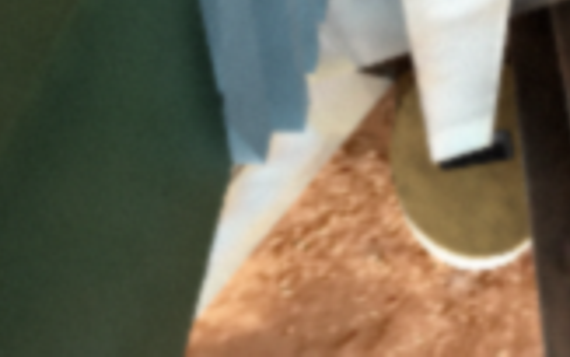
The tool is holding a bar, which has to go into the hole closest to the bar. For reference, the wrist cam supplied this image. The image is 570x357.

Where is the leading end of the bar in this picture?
[460, 145]

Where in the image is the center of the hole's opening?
[475, 149]

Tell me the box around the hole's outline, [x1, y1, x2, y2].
[439, 130, 512, 169]

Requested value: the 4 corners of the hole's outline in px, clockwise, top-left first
[439, 141], [507, 130], [512, 158], [443, 169]

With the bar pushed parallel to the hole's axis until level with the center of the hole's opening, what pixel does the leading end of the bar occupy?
[459, 151]

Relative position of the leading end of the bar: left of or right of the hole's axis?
Left

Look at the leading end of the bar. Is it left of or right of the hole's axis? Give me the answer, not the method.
Left

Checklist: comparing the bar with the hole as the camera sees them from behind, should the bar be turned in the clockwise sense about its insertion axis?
Yes

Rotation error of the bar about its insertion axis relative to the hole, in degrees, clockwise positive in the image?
-7

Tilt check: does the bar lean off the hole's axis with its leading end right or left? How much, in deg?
Right, 1°

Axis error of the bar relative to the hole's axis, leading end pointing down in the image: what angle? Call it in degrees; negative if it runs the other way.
-1

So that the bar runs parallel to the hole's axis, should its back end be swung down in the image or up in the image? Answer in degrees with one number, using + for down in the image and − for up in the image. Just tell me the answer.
-1
